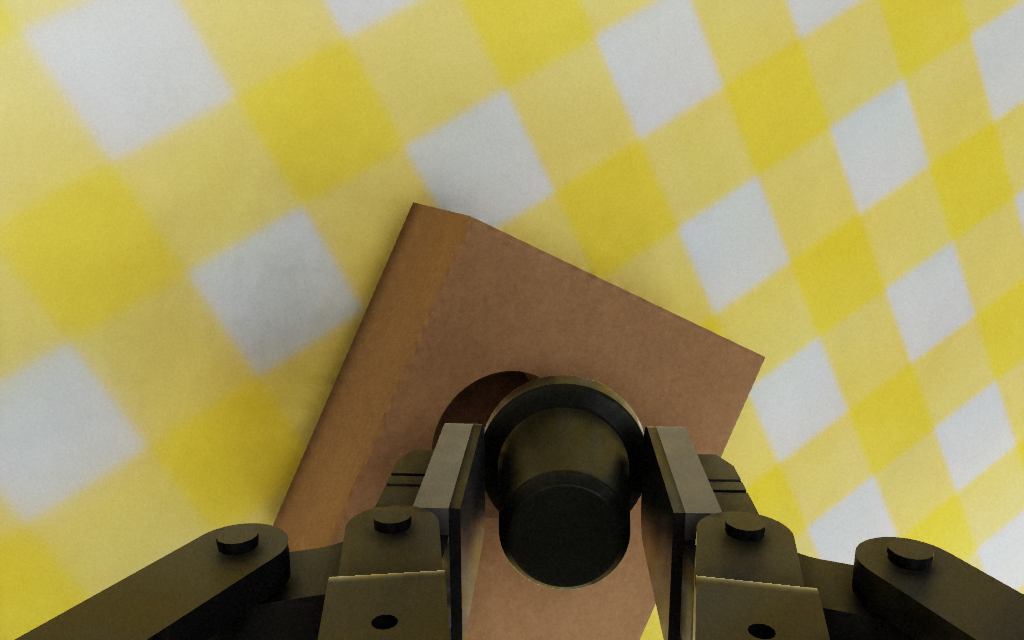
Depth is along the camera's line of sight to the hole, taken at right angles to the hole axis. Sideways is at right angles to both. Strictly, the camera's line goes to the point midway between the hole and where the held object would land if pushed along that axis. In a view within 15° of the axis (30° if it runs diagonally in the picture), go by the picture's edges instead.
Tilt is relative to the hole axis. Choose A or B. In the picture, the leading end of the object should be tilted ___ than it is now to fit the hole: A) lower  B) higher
A
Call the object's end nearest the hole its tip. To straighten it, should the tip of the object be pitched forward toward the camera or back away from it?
The tip should be pitched forward toward the camera.
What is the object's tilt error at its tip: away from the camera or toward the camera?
The tip is off by 19° away from the camera.
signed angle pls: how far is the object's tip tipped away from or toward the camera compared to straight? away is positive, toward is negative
+19°
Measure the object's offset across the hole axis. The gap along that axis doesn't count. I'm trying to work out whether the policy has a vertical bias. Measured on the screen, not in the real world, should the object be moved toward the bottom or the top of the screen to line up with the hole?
Bottom
